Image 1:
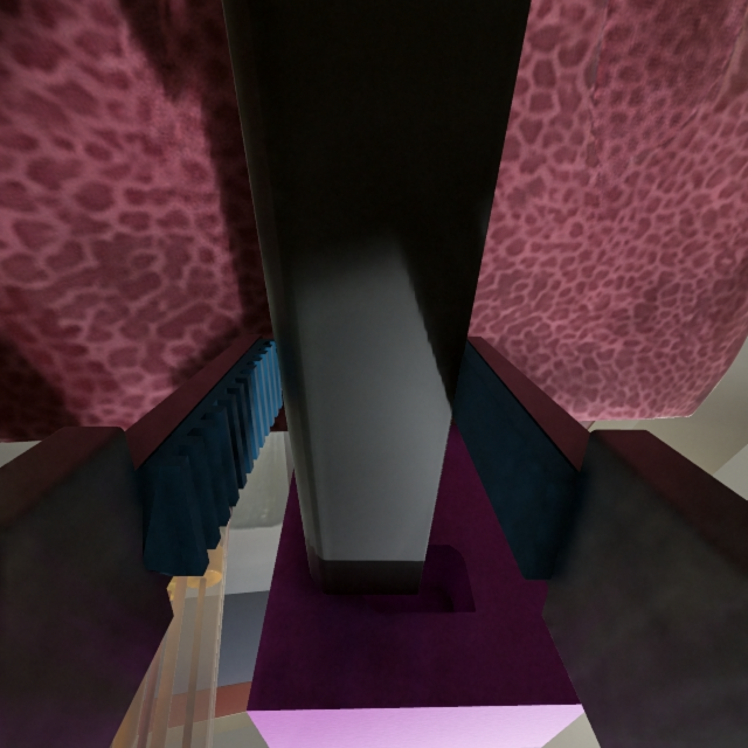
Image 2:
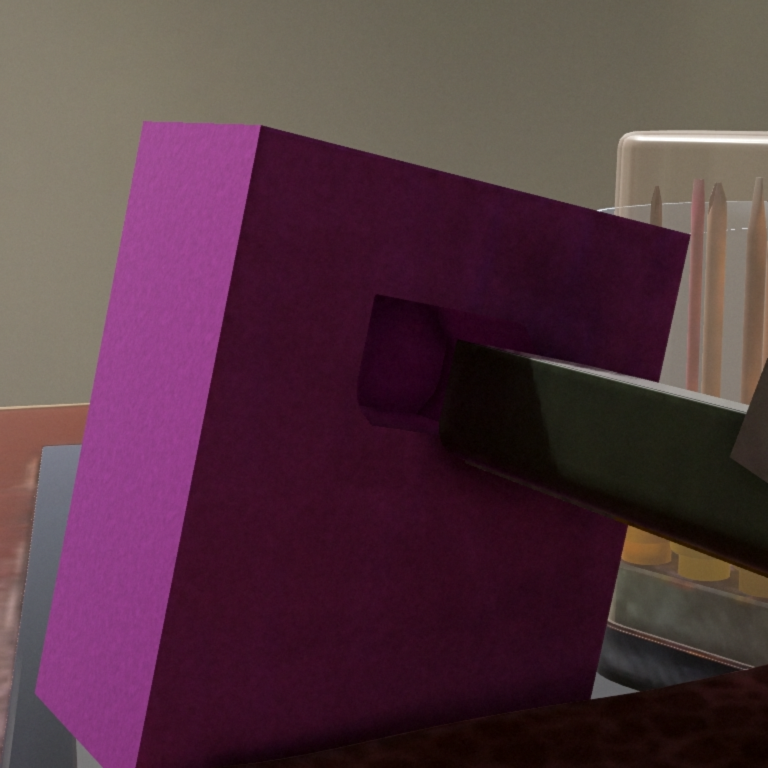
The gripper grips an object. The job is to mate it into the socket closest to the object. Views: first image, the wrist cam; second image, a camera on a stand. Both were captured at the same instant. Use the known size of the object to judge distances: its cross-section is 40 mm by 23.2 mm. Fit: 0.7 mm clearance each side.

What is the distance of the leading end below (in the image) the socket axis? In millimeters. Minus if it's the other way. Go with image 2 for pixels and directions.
+3.0

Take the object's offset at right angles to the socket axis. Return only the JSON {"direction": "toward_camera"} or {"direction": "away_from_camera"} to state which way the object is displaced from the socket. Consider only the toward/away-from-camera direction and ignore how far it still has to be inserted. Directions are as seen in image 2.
{"direction": "away_from_camera"}

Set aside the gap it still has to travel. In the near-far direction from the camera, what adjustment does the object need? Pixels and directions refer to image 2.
Move it nearer the camera.

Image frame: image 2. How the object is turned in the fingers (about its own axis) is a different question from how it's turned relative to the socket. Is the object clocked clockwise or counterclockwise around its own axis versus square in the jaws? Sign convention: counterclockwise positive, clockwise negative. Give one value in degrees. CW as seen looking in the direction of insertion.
0

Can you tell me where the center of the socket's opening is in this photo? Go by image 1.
(413, 576)

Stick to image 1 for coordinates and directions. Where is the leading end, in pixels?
(363, 563)

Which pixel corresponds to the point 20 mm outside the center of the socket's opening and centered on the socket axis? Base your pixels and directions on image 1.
(418, 547)

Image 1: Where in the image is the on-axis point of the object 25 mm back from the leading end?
(363, 526)

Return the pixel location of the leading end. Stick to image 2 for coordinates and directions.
(524, 410)

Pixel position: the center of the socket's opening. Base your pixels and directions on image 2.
(452, 373)

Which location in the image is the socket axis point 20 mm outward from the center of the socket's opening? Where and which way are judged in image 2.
(511, 390)

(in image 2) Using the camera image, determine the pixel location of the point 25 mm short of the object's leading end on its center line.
(601, 434)

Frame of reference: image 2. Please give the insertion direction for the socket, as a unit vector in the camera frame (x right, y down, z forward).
[-0.50, -0.16, 0.85]

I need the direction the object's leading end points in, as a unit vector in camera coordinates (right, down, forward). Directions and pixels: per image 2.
[-0.50, -0.16, 0.85]

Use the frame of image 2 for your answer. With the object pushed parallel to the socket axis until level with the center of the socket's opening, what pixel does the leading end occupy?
(523, 410)

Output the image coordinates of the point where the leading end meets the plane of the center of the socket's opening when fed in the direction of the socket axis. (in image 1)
(363, 564)

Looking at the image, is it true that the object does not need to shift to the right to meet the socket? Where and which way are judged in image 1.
No
